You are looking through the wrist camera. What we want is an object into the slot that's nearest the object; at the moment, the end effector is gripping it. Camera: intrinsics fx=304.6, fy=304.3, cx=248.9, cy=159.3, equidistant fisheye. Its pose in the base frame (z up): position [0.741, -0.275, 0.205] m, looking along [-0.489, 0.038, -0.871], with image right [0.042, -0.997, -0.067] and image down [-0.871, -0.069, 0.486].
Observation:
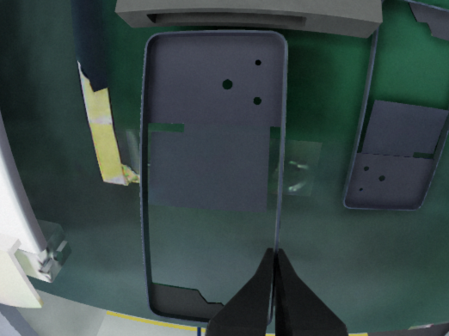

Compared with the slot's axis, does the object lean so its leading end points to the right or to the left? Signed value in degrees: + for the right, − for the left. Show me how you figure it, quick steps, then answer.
Leading end at [215, 31]
50 mm back along its center line: [210, 123]
If it were straight, that would be at [207, 123]
The difference has a component of 3.0 px to the right
At about 1.95 px/mm, that's 3.0 / 1.95 = 1.5 mm
Its tail end leans asin(1.5 / 50) = 2° that way, so its leading end points to the left
=> -2

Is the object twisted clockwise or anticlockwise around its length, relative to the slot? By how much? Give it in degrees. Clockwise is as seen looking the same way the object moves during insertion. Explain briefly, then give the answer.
Across its leading end, its midline runs from [155, 33] to [280, 32]
Matched to the slot, that would run from [154, 33] to [280, 32]
So it's rolled about 1° anticlockwise
=> anticlockwise, 1 degree

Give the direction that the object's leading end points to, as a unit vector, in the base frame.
[0.91, 0.02, -0.42]

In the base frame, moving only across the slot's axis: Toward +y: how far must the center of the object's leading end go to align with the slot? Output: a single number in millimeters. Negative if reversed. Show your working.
Move to the right ≈ 4.1 mm, along [-0.08, -0.99, -0.15]
Move further from the camera ≈ -10.1 mm, along [-0.46, 0.17, -0.87]
y: 4.1 × -0.99 + -10.1 × 0.17 = -5.8 mm
=> -5.8

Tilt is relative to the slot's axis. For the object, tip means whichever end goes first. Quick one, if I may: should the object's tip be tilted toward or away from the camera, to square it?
Away

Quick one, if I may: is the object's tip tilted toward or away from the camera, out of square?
Toward

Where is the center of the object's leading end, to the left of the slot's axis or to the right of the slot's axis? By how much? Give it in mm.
left, 4.1 mm

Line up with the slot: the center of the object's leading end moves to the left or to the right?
right

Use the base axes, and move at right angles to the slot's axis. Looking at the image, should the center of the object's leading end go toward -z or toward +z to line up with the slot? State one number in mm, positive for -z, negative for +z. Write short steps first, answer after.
Move to the right ≈ 4.1 mm, along [-0.08, -0.99, -0.15]
Move further from the camera ≈ -10.1 mm, along [-0.46, 0.17, -0.87]
z: 4.1 × -0.15 + -10.1 × -0.87 = 8.2 mm
=> -8.2

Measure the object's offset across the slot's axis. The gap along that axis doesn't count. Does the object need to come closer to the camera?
Yes.

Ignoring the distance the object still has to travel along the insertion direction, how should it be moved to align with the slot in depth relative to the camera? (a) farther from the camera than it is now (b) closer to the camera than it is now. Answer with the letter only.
b

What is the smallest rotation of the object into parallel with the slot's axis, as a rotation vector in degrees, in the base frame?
[-1, 3, -1]
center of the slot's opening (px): [224, 17]
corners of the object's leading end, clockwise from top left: [152, 31], [281, 30], [280, 34], [157, 35]
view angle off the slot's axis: 65 degrees
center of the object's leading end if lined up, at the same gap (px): [224, 24]
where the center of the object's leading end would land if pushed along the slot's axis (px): [216, 24]
